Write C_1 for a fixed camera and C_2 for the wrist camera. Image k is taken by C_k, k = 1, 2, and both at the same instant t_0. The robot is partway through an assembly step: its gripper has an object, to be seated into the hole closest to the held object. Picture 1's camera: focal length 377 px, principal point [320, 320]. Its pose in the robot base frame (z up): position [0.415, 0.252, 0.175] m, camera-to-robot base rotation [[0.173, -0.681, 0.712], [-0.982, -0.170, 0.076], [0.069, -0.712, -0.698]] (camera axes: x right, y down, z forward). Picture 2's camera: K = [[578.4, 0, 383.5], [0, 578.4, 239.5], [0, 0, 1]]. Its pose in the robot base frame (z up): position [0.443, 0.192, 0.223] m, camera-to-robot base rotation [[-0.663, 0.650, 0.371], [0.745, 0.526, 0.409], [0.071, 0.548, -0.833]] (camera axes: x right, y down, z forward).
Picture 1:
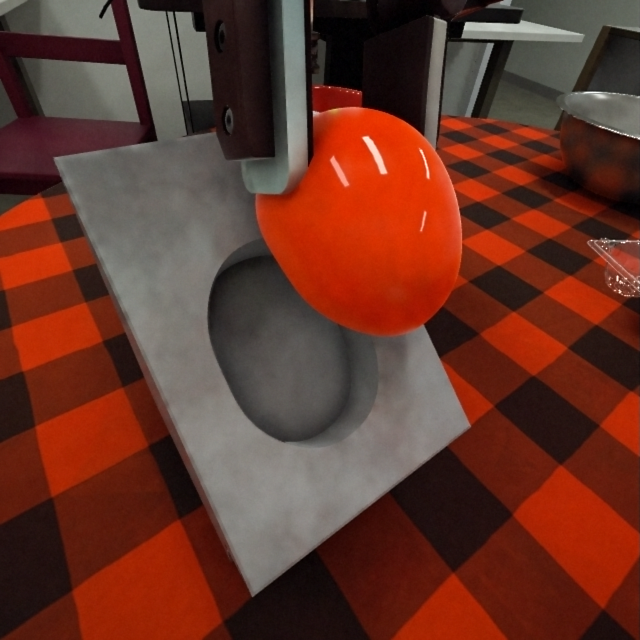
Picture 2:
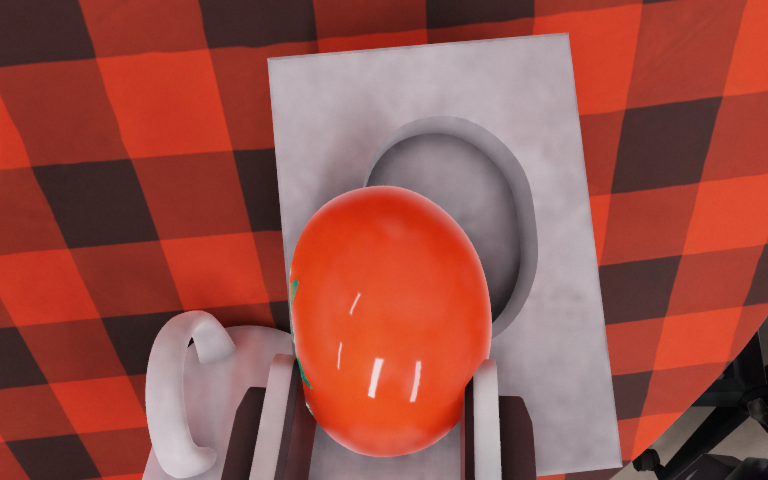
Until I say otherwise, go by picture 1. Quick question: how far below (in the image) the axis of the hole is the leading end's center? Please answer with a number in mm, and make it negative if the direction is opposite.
-25.8
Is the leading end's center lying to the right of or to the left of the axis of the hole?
right
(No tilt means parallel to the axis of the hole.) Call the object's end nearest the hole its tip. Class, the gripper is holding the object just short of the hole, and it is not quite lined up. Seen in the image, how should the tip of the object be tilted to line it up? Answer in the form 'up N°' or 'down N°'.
up 12°
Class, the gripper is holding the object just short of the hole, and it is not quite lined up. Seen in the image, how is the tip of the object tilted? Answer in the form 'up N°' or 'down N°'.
down 12°
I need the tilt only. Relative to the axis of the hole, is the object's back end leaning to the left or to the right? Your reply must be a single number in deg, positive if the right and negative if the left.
-7
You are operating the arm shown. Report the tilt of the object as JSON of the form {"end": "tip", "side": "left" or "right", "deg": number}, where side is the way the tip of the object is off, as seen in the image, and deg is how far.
{"end": "tip", "side": "right", "deg": 7}
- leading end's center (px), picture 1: [348, 236]
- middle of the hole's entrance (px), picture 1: [298, 339]
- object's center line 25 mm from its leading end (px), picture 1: [389, 165]
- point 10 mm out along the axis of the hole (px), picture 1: [312, 333]
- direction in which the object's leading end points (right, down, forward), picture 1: [-0.27, 0.40, 0.88]
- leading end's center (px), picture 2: [388, 315]
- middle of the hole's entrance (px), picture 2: [449, 231]
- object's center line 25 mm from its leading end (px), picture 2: [399, 354]
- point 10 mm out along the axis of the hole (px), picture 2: [454, 227]
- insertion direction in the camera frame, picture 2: [-0.03, 0.08, 1.00]
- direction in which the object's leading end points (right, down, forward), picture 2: [-0.07, -0.16, 0.98]
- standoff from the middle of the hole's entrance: 16.8 mm
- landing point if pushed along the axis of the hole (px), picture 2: [386, 312]
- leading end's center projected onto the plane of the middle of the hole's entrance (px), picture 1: [323, 257]
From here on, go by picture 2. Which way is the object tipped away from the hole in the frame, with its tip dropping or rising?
rising
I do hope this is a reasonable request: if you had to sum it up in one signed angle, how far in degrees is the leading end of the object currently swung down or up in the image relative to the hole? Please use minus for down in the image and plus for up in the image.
+14°
